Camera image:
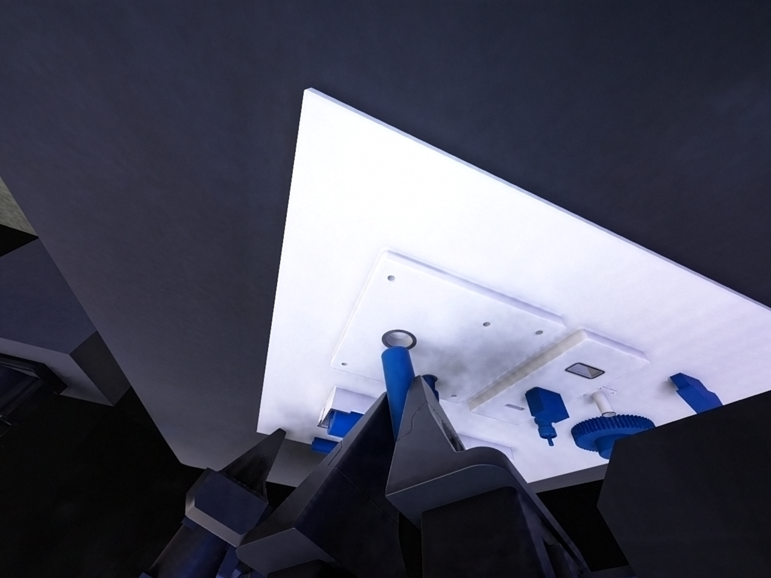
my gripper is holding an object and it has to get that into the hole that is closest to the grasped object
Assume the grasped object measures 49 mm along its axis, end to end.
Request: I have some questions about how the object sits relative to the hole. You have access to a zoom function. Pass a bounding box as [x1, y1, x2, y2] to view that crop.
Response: [330, 320, 450, 440]
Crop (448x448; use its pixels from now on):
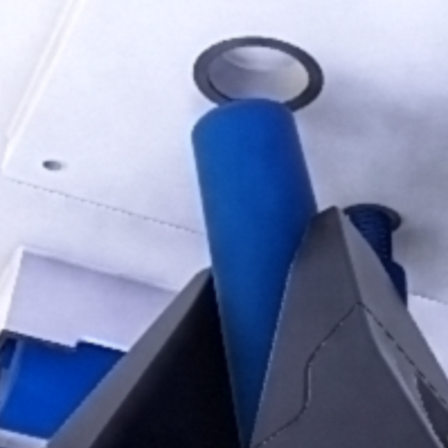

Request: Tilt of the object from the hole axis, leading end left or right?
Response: left

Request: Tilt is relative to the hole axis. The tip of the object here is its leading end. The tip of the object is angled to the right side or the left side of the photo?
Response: It is angled to the left side.

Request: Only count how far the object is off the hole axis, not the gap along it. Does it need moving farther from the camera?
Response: Yes.

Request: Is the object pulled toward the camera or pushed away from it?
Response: pulled

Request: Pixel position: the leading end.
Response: [242, 127]

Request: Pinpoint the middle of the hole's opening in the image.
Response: [257, 78]

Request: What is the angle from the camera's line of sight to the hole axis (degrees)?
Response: 53°

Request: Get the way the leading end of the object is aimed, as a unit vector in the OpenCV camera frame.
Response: [-0.15, -0.66, 0.74]

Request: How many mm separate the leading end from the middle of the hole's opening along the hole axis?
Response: 14.6 mm

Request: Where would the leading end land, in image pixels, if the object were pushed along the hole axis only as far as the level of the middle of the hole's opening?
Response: [248, 51]

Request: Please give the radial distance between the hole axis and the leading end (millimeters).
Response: 7.2 mm
